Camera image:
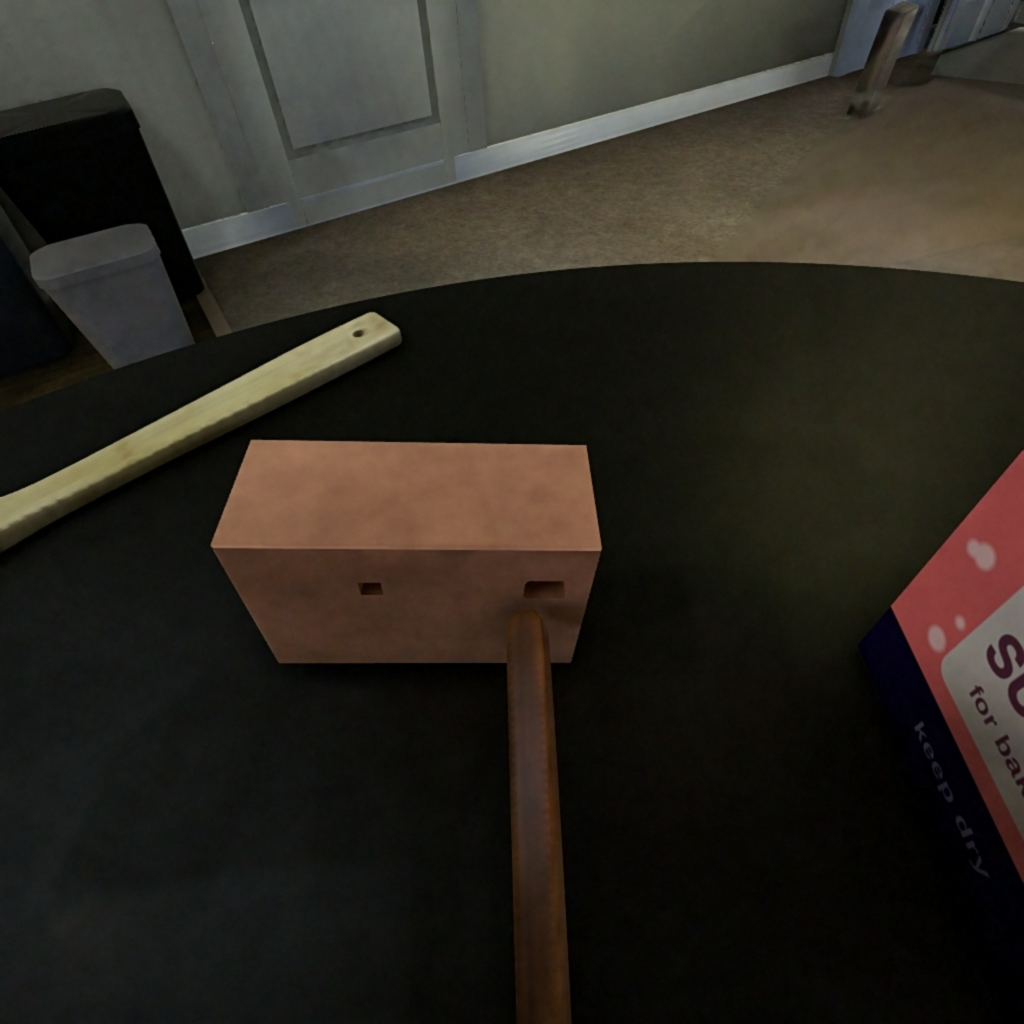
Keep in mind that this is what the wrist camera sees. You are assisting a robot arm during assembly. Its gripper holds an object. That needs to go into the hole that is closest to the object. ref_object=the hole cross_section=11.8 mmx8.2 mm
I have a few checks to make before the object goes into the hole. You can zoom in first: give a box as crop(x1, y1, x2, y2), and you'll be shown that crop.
crop(410, 560, 630, 780)
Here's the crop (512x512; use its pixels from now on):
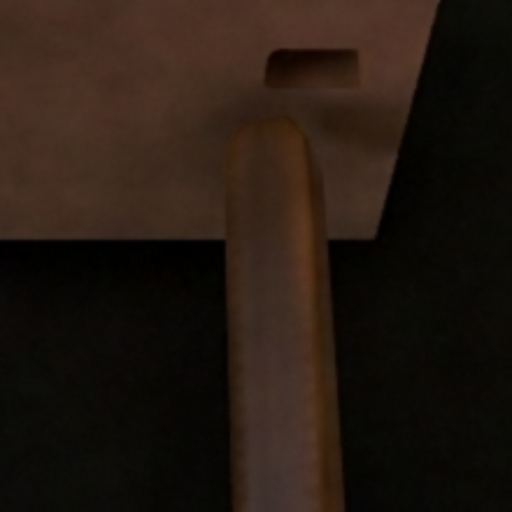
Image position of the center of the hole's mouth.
[317, 69]
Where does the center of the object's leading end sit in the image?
[271, 127]
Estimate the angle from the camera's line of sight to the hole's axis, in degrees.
58
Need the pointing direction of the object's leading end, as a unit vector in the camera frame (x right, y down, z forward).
[-0.03, -0.82, 0.57]
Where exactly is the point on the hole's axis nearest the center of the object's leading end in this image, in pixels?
[319, 97]
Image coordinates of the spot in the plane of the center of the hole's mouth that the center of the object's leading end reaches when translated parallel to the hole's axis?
[269, 98]
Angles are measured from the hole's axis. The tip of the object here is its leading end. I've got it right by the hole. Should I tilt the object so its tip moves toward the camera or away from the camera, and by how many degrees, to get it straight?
Tip away from the camera, 5°
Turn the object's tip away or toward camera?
away
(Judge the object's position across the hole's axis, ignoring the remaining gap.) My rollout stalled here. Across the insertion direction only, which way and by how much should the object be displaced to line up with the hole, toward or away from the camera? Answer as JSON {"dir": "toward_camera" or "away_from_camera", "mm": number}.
{"dir": "toward_camera", "mm": 6}
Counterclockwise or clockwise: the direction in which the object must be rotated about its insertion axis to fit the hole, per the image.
clockwise
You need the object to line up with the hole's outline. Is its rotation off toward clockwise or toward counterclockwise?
It's off toward counterclockwise.
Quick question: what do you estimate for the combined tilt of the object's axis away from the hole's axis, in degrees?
5
